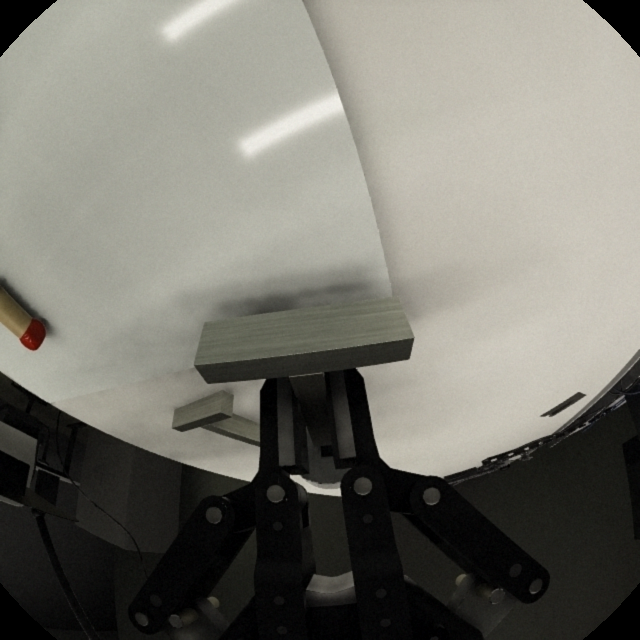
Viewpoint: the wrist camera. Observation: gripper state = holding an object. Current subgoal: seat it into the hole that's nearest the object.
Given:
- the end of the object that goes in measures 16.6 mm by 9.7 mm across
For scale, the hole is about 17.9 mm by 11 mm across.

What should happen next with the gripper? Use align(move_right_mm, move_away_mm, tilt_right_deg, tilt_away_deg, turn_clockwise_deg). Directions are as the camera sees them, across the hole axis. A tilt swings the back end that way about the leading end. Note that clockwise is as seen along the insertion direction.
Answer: align(0.4, 0.6, -1, -4, 2)
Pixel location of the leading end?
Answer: (323, 429)
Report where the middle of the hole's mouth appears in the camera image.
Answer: (327, 440)
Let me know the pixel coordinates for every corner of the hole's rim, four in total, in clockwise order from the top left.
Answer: (316, 426), (336, 424), (339, 455), (318, 457)
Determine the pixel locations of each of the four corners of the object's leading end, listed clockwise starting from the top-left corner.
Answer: (311, 415), (331, 413), (335, 444), (314, 447)
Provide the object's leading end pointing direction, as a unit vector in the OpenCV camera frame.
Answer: [0.10, 0.70, 0.71]
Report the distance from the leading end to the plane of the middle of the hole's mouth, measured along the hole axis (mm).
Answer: 22.2 mm
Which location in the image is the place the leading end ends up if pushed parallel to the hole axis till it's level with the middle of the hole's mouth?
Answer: (326, 442)
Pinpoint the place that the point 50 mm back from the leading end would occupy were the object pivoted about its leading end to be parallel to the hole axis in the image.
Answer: (308, 381)
